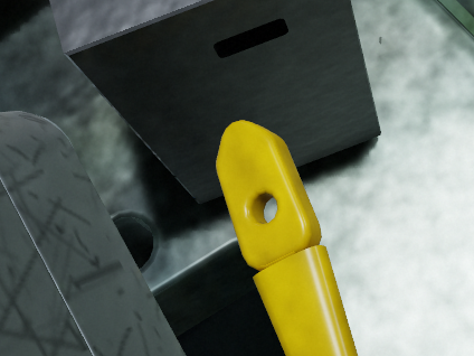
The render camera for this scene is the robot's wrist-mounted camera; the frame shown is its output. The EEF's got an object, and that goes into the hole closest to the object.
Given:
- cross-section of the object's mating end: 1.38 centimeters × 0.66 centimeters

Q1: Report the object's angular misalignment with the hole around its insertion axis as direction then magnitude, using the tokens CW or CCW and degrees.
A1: CCW 19.2
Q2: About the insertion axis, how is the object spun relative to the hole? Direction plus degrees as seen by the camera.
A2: CCW 19.2°
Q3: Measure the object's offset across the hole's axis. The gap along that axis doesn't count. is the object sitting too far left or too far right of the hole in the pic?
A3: too far left
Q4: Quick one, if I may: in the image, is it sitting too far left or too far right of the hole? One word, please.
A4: left
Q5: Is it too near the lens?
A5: Yes
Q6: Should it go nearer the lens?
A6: No
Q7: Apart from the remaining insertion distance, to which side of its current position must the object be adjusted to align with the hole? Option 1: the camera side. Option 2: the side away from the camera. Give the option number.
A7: 2
